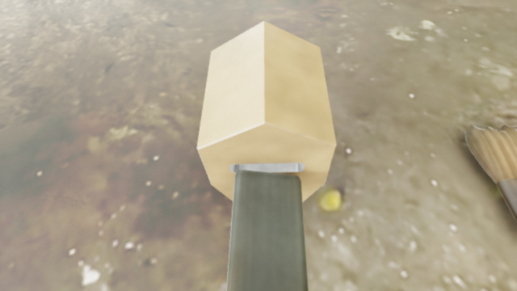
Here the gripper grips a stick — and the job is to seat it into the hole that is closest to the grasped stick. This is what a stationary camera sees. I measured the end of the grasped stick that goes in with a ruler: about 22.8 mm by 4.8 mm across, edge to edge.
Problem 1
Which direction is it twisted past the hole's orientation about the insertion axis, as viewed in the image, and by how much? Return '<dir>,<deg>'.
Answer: clockwise,12.9

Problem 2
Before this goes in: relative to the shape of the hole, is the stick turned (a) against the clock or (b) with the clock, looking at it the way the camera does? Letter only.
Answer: b

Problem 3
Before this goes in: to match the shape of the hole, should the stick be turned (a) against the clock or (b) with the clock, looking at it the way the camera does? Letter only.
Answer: a
